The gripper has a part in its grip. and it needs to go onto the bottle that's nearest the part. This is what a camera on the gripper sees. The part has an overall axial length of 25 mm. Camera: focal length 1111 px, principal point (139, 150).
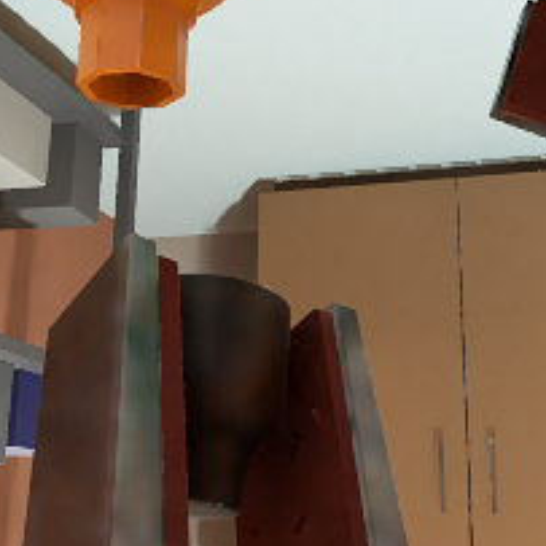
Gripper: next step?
Tilt the part's rear end 3° right and 10° away from the camera, pivoting on its leading end. Move the part 11.9 mm left and 5.3 mm away from the camera. Then guide it straight on.
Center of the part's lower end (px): (212, 303)
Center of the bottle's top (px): (130, 89)
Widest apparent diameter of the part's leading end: 158 px
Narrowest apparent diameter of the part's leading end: 59 px
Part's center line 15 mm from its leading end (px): (201, 423)
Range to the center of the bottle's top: 15.2 cm
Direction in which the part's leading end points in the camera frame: [0.12, -0.86, 0.49]
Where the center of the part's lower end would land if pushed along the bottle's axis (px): (219, 77)
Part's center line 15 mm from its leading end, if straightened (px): (208, 428)
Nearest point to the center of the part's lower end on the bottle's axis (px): (117, 307)
